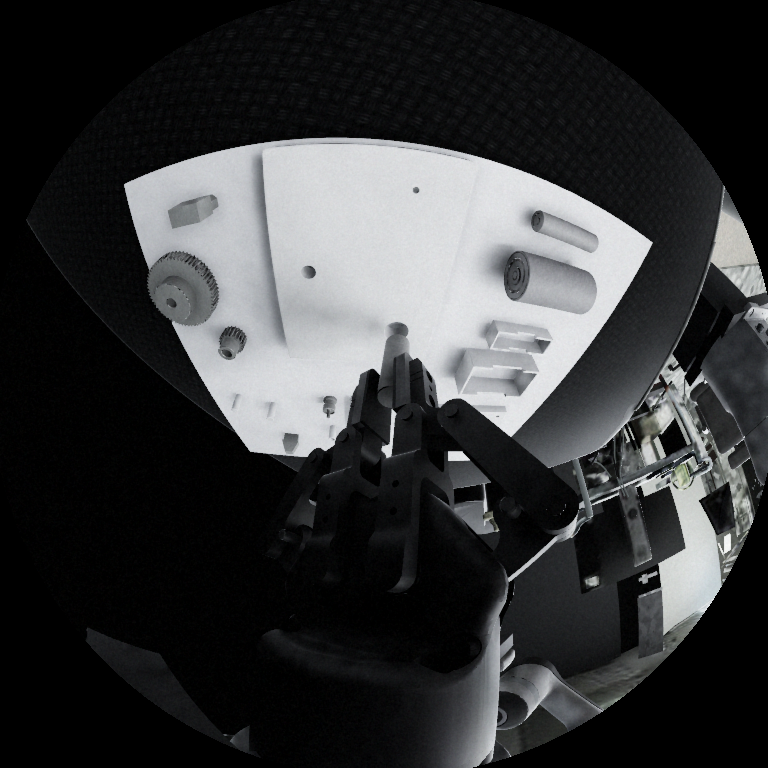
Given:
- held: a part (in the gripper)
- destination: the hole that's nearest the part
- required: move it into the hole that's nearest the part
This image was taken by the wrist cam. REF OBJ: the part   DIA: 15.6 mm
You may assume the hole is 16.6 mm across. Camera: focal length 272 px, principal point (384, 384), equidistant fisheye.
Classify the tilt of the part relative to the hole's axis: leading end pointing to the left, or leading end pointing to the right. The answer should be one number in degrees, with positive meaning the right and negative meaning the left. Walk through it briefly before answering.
Leading end at (397, 344)
30 mm back along its center line: (394, 373)
If it were straight, that would be at (400, 380)
The difference has a component of 5.1 px to the left
At about 1.79 px/mm, that's 5.1 / 1.79 = 2.8 mm
Its tail end leans asin(2.8 / 30) = 5° that way, so its leading end points to the right
Final answer: 5
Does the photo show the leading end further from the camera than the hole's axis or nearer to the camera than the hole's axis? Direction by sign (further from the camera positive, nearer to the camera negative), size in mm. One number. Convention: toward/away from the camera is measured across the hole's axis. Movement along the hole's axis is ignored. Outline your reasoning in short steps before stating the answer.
Leading end at (397, 344), hole at (396, 331)
Gap along the axis ≈ 16.6 mm
Pushed straight in, it lands at (396, 327)
Its miss has a component of 4.0 px nearer to the camera
Scale that way ≈ 1.1 px/mm
Offset = 4.0 / 1.1 = 3.6 mm
Final answer: -3.6
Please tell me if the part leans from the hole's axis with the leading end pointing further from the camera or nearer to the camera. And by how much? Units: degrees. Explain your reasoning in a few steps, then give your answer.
If it were straight, the part would be seen about 44° from end-on
It's seen about 33° from end-on
Its tail end leans 44 - 33 = 11° nearer to the camera, so its leading end points further from the camera
Final answer: further, 11°
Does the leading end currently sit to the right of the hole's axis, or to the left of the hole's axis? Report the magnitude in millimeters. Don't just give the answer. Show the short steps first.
Leading end at (397, 344), hole at (396, 331)
Gap along the axis ≈ 16.6 mm
Pushed straight in, it lands at (396, 327)
Its miss has a component of 0.4 px to the right
Scale that way ≈ 1.46 px/mm
Offset = 0.4 / 1.46 = 0.3 mm
Final answer: right, 0.3 mm
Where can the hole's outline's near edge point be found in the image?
(395, 322)
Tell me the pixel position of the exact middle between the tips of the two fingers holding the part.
(392, 382)
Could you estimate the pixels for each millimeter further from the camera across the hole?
1.1
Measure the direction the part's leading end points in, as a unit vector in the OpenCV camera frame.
[0.10, -0.66, 0.75]
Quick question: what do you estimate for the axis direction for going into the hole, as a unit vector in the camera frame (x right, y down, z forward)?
[-0.02, -0.79, 0.62]
